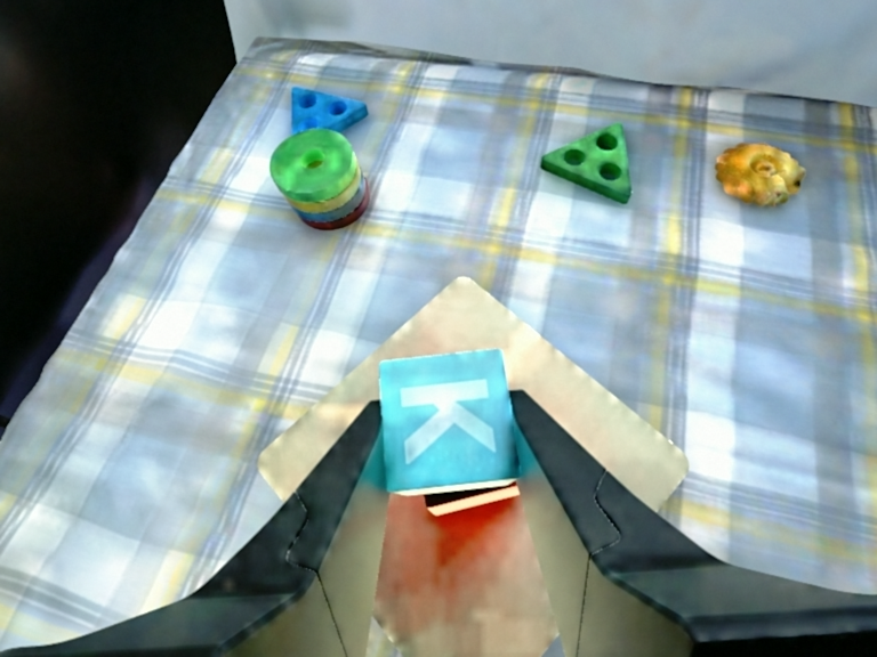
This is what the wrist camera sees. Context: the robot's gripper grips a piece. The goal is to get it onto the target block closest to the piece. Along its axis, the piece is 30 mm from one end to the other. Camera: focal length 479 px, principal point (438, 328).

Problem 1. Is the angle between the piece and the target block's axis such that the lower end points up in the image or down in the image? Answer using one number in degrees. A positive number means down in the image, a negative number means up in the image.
-4.2
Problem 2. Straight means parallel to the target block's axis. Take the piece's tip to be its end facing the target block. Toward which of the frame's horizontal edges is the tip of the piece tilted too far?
Toward the top edge
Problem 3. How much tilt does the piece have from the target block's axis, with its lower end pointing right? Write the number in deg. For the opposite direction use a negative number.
-0.8
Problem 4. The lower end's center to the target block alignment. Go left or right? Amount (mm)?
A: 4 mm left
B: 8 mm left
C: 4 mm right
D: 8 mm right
C
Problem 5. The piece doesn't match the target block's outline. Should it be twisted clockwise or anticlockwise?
anticlockwise
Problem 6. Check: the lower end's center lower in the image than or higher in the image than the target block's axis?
higher
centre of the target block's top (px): (464, 443)
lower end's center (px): (450, 435)
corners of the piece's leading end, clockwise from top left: (396, 390), (494, 379), (510, 484), (403, 496)
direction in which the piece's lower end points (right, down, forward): [0.05, 0.35, 0.93]
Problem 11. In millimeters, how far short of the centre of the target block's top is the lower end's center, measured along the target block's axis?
Hard to tell from nearly end-on: probably 0 to 13 mm. A look from the side would settle it.
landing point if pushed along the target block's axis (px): (451, 438)
